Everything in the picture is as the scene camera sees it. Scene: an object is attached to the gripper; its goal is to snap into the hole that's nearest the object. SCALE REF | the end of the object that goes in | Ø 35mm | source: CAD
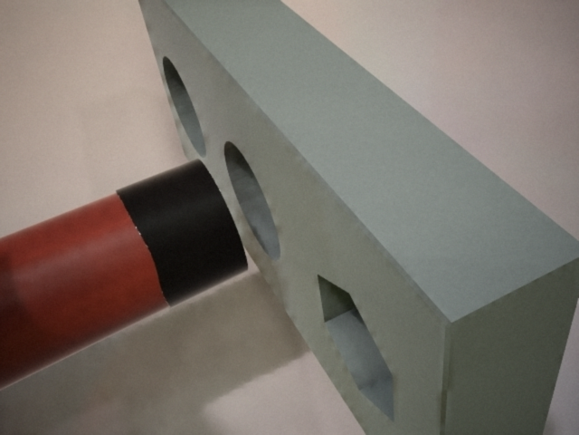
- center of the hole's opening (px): [251, 201]
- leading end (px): [221, 215]
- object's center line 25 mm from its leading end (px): [138, 251]
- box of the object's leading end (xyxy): [196, 158, 248, 271]
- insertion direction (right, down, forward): [0.89, -0.39, 0.24]
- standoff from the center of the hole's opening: 9.6 mm
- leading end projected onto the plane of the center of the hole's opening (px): [252, 202]
